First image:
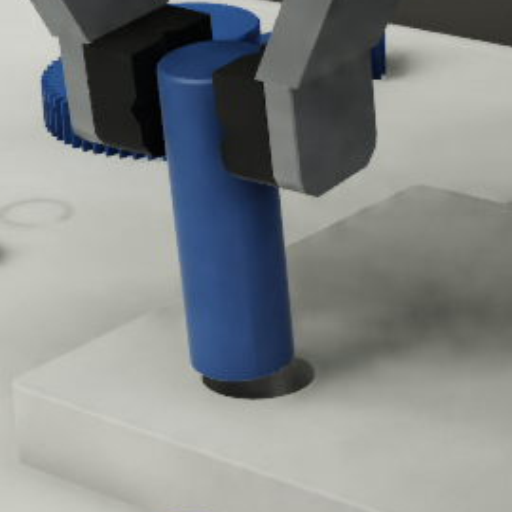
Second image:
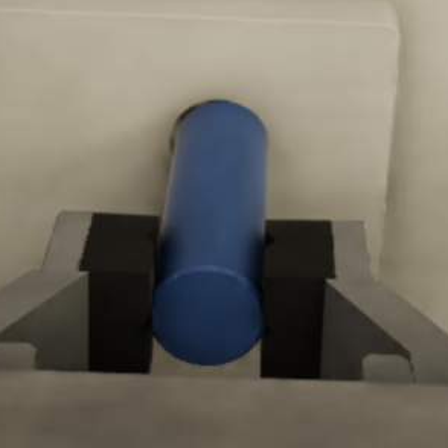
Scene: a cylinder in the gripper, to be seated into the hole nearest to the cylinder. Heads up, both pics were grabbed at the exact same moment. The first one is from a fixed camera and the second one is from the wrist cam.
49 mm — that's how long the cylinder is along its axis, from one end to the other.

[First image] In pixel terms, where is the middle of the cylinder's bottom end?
x=242, y=357
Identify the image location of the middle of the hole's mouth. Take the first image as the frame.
x=258, y=373
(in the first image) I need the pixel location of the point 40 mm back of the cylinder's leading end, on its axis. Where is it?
x=216, y=116
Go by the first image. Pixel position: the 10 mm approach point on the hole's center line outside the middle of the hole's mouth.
x=255, y=314
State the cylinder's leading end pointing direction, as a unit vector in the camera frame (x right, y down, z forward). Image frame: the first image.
[0.11, 0.88, 0.46]
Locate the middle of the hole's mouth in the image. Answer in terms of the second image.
x=218, y=143
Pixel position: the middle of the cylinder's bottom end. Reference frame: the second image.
x=222, y=141
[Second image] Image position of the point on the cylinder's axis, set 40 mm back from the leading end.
x=210, y=278
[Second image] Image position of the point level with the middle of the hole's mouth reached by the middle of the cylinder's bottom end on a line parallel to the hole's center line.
x=223, y=130
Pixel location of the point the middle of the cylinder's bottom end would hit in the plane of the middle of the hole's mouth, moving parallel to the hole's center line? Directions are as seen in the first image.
x=243, y=378
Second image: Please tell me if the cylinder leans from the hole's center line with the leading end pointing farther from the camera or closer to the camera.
Farther
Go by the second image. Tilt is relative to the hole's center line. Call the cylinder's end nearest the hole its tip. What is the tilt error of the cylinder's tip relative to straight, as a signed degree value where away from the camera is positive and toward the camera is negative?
+4.9°
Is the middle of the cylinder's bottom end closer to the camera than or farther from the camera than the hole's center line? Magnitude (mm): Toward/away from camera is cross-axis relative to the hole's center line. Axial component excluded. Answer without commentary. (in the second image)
Closer, 3 mm
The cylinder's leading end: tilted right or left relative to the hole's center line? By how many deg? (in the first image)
Right, 3.0 degrees
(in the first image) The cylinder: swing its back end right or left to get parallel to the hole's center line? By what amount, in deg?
Right, 3.0 degrees
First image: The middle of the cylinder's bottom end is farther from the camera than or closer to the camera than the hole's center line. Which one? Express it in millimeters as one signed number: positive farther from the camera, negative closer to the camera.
-2
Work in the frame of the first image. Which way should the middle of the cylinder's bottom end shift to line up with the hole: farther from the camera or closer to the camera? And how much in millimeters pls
Farther, 2 mm
